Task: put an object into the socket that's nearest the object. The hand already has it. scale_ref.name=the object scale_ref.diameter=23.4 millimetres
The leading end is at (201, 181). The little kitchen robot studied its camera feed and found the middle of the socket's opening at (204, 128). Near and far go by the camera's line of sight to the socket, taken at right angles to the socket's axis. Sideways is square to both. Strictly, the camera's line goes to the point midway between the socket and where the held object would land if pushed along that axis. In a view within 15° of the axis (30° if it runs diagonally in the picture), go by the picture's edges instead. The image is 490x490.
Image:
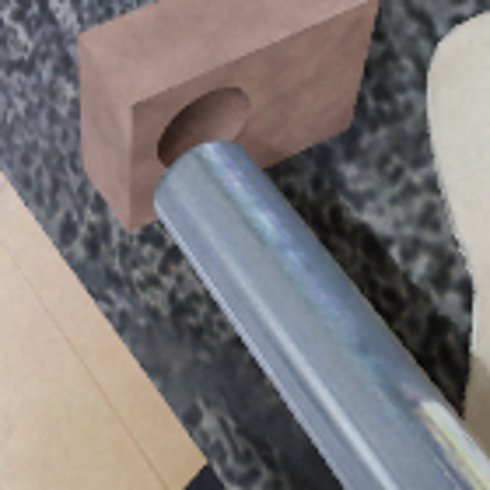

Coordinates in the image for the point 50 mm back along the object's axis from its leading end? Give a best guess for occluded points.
(328, 353)

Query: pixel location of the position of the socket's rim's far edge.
(220, 150)

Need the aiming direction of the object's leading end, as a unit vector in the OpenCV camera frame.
[-0.43, -0.63, 0.65]

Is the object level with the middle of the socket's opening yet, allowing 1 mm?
No

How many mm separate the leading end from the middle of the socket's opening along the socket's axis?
17.8 mm

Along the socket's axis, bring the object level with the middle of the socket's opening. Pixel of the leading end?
(158, 125)

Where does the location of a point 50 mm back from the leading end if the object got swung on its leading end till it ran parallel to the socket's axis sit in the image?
(340, 363)

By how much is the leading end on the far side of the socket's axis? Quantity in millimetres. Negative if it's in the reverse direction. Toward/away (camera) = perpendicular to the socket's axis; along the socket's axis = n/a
-13.2

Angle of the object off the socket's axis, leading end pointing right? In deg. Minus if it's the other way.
1

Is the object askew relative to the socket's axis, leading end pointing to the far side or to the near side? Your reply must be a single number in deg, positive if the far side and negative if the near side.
8

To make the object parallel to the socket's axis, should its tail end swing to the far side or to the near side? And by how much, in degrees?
Far side, 8°
